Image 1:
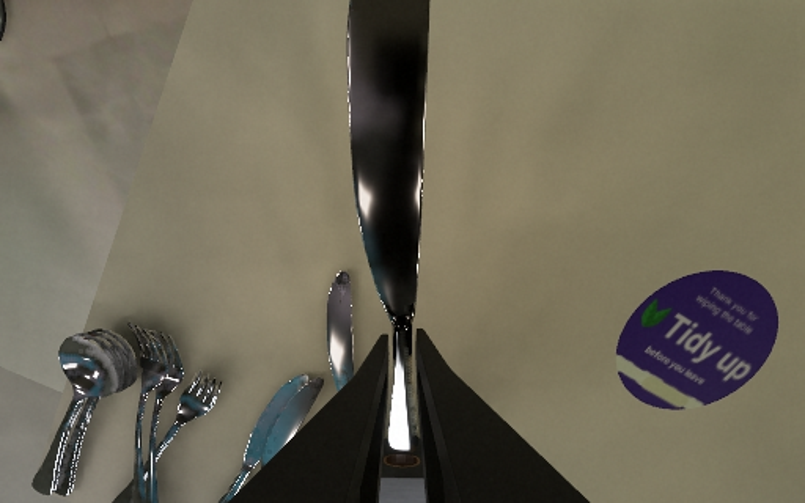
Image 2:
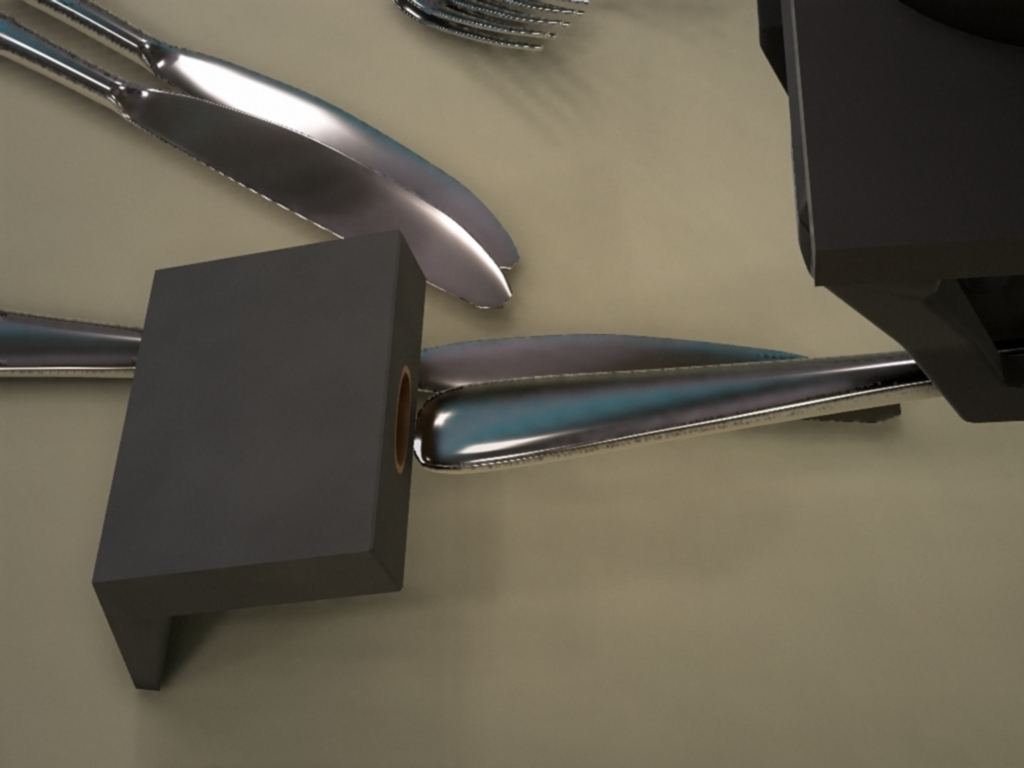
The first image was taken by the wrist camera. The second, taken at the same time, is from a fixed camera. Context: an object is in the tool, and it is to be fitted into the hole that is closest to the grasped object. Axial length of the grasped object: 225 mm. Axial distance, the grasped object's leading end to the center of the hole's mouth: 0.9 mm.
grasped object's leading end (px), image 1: (402, 451)
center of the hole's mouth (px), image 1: (401, 460)
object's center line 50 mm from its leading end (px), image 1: (402, 408)
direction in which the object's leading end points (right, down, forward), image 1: [0.00, 0.85, 0.53]
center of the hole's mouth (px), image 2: (403, 418)
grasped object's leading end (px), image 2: (416, 433)
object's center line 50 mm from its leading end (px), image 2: (694, 400)
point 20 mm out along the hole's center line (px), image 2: (512, 403)
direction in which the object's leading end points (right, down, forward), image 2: [-0.96, 0.12, 0.25]
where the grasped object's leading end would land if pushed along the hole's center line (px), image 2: (411, 434)
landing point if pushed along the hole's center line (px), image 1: (402, 451)

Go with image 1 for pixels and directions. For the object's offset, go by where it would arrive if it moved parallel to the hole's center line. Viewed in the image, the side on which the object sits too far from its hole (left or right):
Right

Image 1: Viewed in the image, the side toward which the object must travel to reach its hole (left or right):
Left

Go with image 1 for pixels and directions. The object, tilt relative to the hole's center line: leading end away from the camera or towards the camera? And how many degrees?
0°

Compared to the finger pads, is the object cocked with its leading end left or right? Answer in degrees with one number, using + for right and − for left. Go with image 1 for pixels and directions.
0

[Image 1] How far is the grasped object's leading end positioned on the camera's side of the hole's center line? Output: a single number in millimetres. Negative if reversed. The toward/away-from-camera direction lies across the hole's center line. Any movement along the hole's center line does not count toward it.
-4.4

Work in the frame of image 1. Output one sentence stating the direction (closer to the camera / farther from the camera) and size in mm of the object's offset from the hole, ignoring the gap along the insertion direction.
The object is 4.4 mm farther from the camera.

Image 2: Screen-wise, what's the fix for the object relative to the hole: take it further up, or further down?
Take it further up on the screen.

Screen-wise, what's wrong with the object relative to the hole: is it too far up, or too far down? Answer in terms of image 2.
It's too far down on the screen.

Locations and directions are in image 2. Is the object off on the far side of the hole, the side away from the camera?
Yes

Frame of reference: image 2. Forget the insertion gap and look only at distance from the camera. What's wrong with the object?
Too far from the camera.
